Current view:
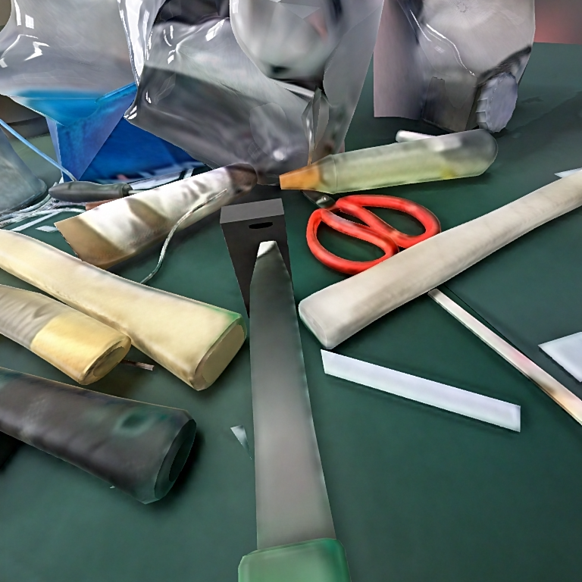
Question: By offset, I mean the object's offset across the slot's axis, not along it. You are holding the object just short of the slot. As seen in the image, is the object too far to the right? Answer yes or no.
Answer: Yes
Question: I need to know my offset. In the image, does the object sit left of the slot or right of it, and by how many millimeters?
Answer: Right of it, 2.9 mm
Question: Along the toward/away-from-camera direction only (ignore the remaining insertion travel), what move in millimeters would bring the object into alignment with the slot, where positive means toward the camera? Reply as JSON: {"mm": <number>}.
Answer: {"mm": 9.3}
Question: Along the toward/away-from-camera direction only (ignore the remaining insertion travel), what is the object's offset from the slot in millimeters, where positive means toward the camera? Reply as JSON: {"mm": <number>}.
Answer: {"mm": -9.3}
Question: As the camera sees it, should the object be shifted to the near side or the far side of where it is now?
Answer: the near side
